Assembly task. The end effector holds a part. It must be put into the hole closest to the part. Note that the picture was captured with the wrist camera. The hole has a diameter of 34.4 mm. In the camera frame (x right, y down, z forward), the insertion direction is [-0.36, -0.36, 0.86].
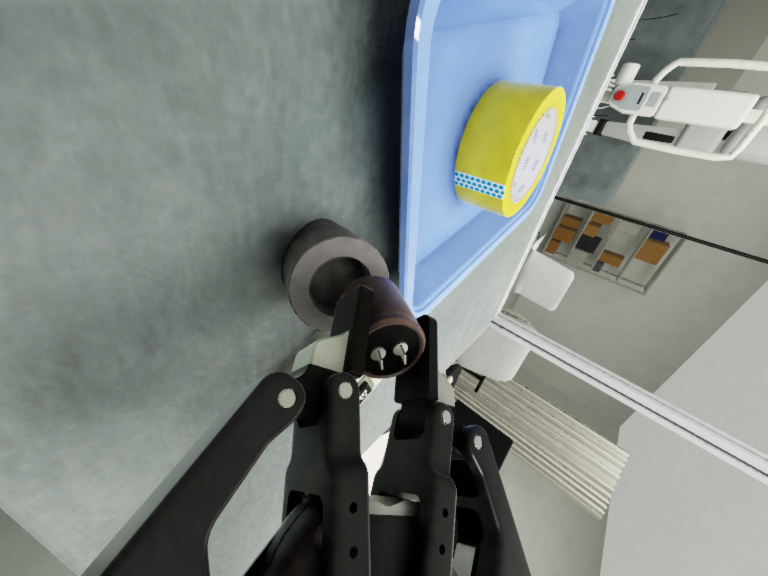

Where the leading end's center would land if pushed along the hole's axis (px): (364, 295)
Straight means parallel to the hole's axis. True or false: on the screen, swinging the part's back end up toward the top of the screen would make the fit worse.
False
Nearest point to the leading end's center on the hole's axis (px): (346, 294)
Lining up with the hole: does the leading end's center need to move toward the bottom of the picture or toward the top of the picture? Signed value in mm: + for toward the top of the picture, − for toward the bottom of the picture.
6.3
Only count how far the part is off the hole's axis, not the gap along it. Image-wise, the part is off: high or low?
Low
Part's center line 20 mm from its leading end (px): (378, 325)
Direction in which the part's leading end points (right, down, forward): [-0.25, -0.49, 0.83]
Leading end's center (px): (369, 302)
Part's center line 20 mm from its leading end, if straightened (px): (383, 319)
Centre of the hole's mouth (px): (342, 287)
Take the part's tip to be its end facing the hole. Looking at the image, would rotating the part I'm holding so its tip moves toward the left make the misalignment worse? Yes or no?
No
